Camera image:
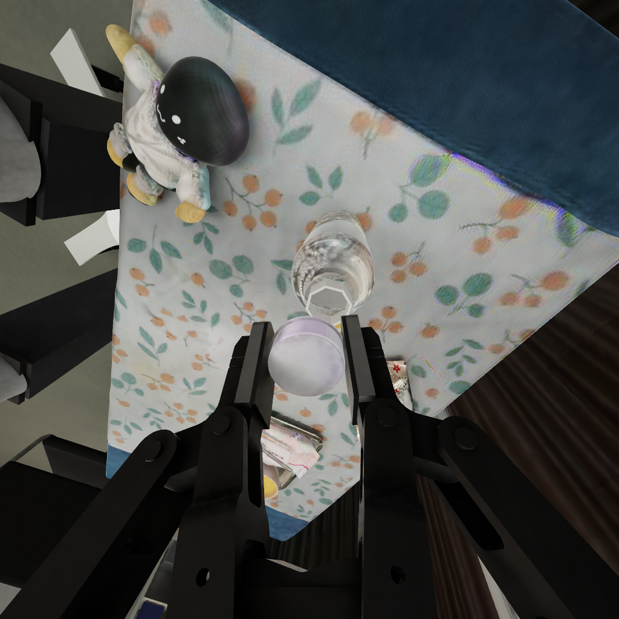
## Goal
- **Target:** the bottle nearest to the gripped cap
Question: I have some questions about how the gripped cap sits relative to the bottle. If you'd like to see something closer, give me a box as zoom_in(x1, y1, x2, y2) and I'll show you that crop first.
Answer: zoom_in(240, 270, 390, 420)
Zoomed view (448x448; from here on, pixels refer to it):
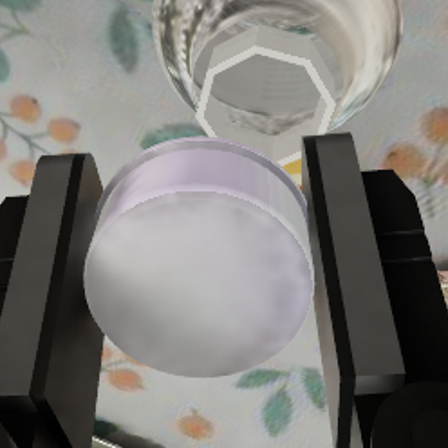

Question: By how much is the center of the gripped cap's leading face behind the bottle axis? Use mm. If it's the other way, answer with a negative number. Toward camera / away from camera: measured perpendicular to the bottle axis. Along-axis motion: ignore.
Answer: +3

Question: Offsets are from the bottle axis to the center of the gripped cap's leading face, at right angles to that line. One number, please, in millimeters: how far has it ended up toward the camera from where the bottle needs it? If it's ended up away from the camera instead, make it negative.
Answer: -3 mm

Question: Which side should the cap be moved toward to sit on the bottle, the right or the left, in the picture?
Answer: right

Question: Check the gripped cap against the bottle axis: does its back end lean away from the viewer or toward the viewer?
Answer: toward

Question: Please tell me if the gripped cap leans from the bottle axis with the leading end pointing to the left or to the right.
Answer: left

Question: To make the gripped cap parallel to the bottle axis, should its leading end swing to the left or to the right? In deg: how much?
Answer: right, 5 deg
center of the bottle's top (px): (264,110)
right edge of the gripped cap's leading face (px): (310,248)
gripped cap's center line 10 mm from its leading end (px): (200,274)
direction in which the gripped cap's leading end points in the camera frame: [0.03, -0.40, 0.92]
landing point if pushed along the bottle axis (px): (227,119)
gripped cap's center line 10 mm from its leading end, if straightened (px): (193,279)
